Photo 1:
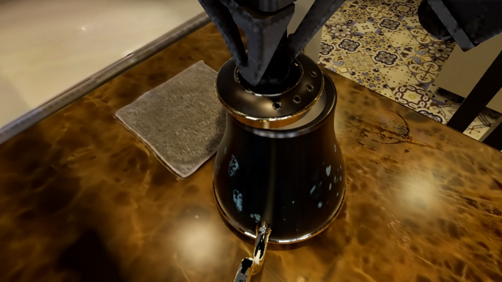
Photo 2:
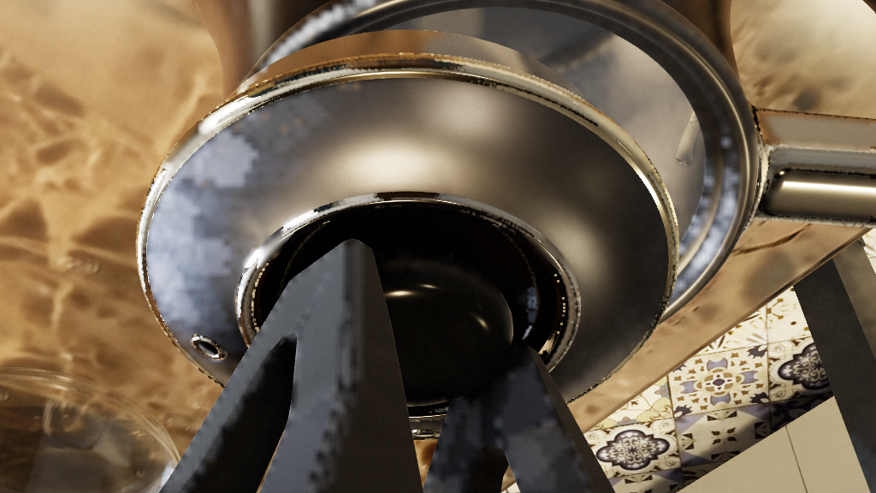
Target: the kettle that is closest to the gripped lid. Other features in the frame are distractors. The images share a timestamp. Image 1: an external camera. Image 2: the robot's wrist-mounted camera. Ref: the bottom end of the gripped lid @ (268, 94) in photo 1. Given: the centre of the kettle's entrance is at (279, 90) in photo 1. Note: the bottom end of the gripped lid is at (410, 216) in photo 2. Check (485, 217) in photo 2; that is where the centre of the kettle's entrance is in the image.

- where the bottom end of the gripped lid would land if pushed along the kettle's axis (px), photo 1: (268, 101)
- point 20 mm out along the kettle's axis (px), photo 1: (280, 70)
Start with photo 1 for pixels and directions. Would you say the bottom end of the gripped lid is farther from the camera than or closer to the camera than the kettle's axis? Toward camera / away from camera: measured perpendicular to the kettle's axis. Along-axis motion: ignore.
closer
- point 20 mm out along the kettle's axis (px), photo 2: (492, 304)
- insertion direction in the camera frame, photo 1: [0.07, 0.60, 0.80]
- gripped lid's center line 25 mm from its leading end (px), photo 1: (268, 67)
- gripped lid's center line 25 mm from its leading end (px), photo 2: (408, 337)
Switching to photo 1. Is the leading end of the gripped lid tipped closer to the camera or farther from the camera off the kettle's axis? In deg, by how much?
0°
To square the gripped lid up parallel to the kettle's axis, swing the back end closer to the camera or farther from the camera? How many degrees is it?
0°
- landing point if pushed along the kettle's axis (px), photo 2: (410, 184)
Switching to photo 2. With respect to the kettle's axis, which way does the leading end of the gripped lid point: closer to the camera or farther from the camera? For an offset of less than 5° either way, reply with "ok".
ok
